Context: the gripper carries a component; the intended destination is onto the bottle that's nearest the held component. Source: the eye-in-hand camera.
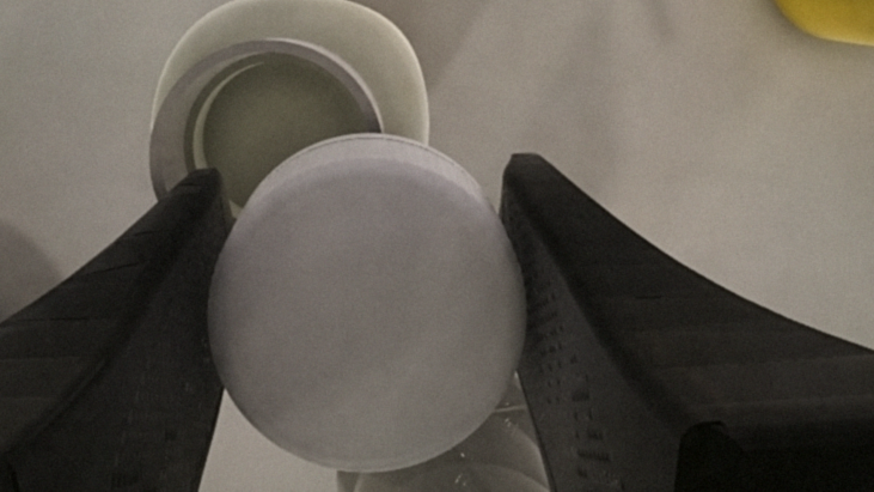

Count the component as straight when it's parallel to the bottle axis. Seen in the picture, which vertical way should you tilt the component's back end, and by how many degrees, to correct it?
Up, 4°
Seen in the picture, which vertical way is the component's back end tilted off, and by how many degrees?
Down, 4°
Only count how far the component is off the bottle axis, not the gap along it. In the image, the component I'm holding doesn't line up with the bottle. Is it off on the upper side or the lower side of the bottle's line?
lower
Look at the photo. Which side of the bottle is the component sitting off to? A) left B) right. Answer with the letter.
B
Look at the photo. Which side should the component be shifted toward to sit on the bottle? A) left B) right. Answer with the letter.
A
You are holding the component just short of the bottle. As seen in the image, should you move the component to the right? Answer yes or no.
No
